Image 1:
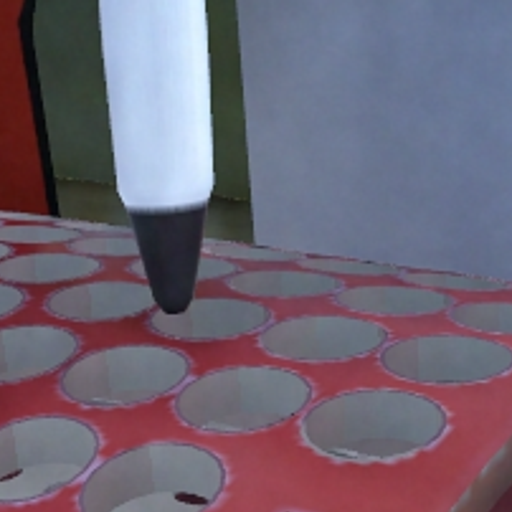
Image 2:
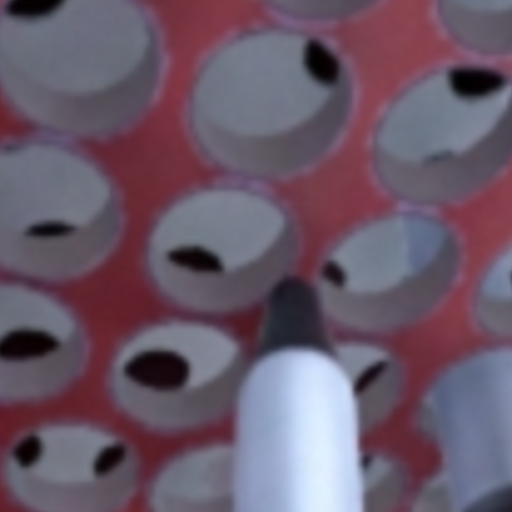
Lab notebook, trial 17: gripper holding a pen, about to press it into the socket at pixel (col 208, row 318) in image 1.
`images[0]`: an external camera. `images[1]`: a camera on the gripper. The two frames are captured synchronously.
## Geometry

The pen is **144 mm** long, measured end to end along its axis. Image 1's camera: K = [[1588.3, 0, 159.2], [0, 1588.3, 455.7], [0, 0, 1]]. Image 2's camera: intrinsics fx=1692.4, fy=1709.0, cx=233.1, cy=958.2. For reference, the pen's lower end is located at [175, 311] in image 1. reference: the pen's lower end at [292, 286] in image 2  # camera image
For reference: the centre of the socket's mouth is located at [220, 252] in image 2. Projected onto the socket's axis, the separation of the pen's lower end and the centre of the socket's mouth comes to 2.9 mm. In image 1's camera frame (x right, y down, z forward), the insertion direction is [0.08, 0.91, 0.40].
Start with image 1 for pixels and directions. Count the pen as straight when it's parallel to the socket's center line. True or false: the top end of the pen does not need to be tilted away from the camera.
True
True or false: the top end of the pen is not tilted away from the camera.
False
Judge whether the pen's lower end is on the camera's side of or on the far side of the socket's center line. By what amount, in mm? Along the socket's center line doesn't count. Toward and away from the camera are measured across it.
Camera's side, 5.3 mm
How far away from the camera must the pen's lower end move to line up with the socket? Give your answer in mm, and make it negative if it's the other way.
+5.3
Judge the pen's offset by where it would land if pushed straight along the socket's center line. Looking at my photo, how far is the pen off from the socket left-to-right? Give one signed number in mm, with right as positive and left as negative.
-3.6 mm
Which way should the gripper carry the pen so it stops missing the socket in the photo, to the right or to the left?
It should carry it to the right.
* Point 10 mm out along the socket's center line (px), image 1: [202, 231]
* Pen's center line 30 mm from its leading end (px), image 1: [153, 24]
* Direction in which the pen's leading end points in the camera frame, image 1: [0.08, 0.95, 0.30]
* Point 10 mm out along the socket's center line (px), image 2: [233, 333]
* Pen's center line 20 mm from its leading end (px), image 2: [297, 461]
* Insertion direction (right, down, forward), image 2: [-0.11, -0.89, 0.45]
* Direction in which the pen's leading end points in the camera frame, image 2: [0.00, -0.90, 0.43]
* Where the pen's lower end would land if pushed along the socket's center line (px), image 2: [288, 263]
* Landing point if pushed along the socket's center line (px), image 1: [177, 337]
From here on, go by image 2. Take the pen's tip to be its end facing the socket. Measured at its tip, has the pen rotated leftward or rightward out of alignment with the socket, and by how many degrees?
Rightward, 6°
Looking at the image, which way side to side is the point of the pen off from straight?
Right
